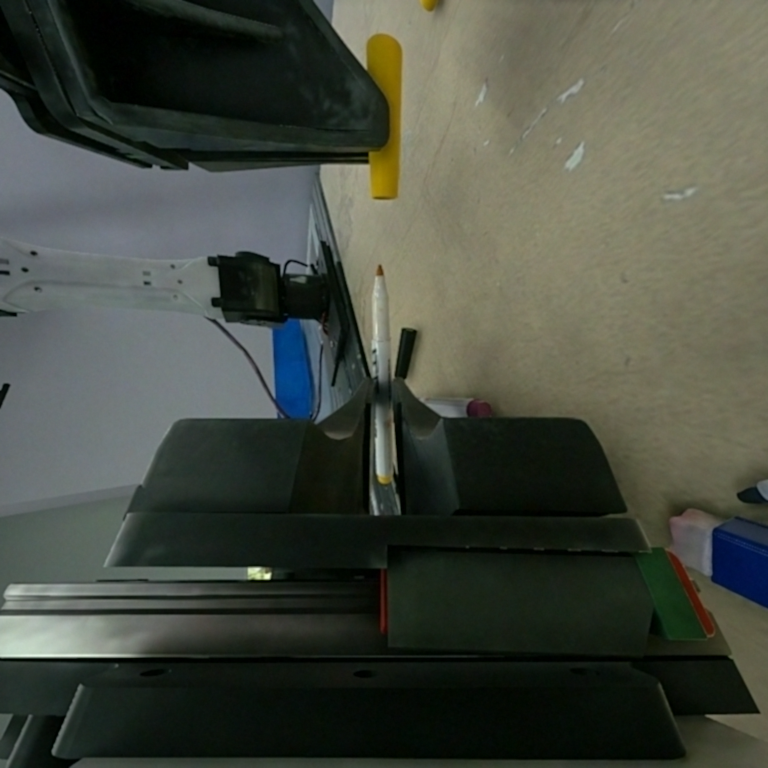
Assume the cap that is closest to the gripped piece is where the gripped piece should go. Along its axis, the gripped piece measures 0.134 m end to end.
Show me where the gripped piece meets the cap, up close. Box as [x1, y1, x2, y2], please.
[310, 170, 480, 340]
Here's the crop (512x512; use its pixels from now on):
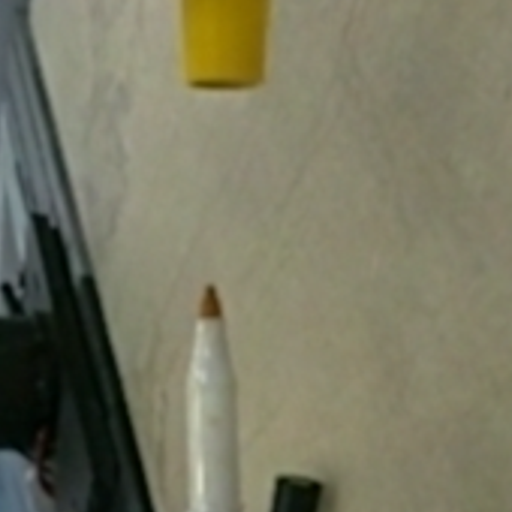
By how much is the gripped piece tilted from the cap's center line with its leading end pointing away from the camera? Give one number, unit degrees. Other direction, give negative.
-2
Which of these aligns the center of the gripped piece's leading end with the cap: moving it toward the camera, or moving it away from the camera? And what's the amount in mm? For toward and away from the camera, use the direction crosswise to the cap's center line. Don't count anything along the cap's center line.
Unclear from this view: probably between 11.0 mm toward and 2.0 mm away. I'd look again from closer, or from another side.
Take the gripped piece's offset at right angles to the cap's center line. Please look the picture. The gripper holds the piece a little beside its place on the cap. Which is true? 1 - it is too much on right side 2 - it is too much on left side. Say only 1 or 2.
2
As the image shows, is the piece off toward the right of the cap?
No
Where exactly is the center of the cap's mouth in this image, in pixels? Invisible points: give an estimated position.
(224, 85)
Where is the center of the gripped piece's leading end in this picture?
(210, 284)
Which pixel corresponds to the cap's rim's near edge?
(224, 80)
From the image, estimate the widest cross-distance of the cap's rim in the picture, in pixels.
71 px
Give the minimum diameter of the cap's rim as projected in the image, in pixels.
9 px
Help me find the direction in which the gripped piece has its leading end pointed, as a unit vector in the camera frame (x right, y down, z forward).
[-0.02, -0.87, -0.50]
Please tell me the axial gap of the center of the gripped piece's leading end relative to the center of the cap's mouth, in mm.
23.9 mm
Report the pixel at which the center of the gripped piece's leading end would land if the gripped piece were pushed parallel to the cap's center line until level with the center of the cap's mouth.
(207, 86)
